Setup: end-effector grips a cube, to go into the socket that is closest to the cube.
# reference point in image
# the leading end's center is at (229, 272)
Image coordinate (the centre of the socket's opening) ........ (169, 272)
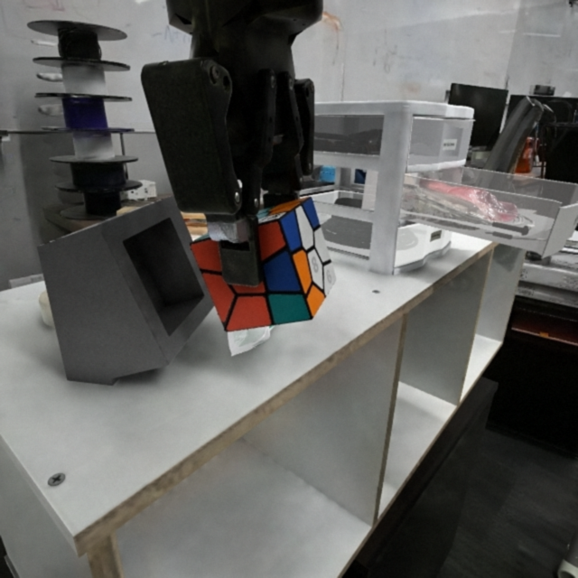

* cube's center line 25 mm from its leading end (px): (263, 264)
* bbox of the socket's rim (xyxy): [121, 216, 204, 337]
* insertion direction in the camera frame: [-0.93, 0.25, 0.26]
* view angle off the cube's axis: 57°
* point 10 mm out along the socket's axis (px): (182, 268)
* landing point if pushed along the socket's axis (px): (176, 287)
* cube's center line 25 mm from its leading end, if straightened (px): (265, 261)

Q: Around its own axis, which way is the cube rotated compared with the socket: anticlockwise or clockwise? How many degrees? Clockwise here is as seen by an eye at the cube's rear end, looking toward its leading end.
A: clockwise, 1°

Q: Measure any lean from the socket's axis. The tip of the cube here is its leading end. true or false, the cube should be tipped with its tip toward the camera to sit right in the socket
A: true

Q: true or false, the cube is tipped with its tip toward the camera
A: false

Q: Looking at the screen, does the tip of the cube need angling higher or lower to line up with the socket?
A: Lower

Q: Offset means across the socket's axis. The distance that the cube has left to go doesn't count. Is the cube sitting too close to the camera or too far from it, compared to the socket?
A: Too far

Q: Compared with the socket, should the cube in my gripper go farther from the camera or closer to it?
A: It should go closer to the camera.

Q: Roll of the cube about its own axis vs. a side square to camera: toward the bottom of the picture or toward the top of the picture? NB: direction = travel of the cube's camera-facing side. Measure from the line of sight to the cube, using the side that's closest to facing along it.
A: down
